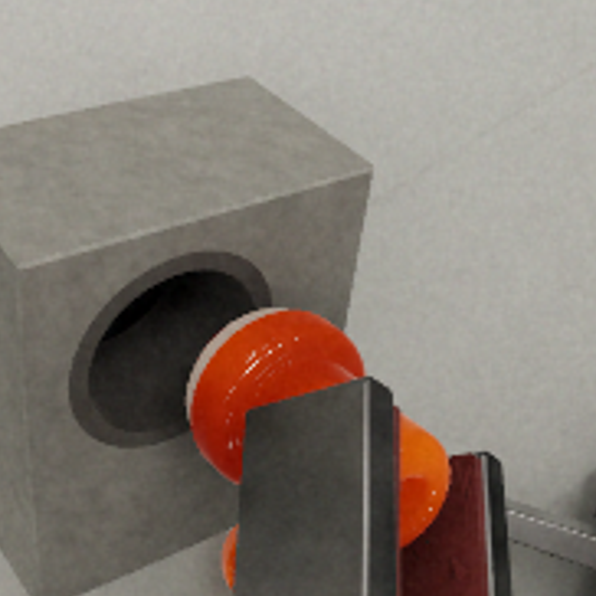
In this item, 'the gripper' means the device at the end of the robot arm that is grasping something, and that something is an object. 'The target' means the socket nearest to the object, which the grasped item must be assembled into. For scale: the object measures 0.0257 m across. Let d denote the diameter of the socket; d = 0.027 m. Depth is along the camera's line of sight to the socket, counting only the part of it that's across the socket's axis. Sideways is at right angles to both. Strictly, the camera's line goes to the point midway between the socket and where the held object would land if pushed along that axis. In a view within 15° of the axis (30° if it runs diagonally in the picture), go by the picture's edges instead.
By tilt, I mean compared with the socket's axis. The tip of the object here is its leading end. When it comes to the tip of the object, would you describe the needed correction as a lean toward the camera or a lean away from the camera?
Toward
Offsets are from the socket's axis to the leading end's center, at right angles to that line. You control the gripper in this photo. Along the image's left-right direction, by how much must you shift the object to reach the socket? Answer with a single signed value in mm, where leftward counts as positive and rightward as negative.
+5.6 mm
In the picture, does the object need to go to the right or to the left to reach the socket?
It needs to go to the left.
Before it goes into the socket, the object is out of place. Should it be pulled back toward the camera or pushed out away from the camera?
Pulled back
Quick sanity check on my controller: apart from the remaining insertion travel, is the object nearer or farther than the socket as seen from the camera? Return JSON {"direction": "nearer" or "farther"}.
{"direction": "farther"}
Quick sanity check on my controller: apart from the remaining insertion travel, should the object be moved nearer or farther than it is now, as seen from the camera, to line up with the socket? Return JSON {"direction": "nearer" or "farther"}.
{"direction": "nearer"}
